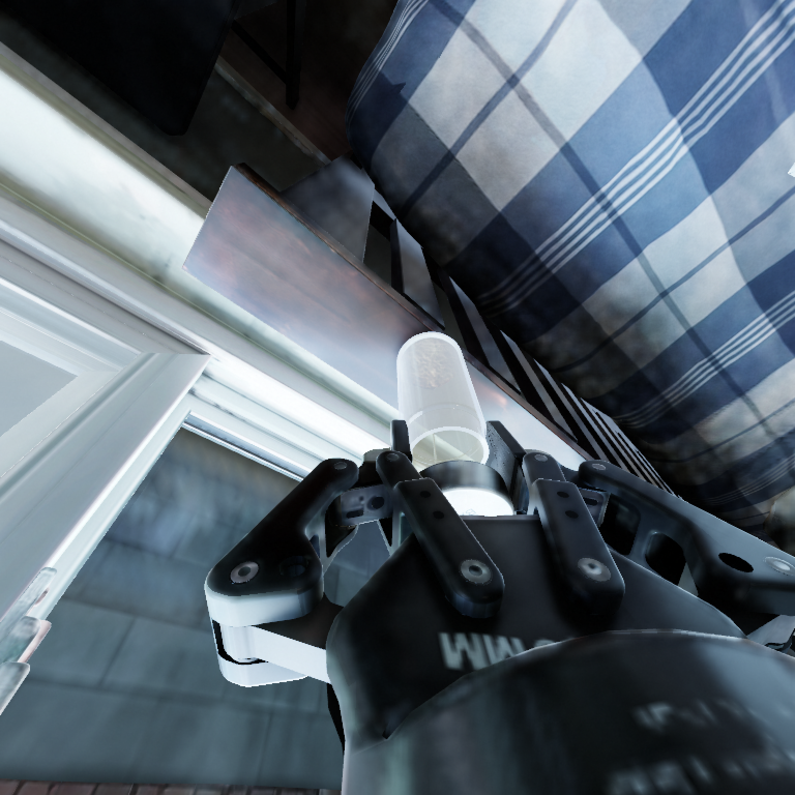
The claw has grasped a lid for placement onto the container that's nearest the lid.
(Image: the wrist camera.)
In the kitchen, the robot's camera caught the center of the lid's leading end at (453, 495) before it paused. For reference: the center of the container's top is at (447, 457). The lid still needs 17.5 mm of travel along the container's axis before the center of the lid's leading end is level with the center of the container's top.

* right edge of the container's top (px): (489, 449)
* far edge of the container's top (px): (452, 483)
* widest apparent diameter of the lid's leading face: 103 px
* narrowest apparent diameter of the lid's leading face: 64 px
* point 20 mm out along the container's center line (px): (454, 493)
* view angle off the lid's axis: 53 deg
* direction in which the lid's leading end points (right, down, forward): [-0.03, -0.59, 0.80]
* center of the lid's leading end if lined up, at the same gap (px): (453, 488)
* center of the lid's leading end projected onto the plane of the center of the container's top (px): (447, 463)
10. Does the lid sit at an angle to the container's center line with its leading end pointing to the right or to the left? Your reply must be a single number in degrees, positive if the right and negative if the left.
0
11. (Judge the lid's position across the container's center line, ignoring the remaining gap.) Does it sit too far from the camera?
Yes.
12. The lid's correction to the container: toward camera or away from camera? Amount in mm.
Toward camera, 4.8 mm.
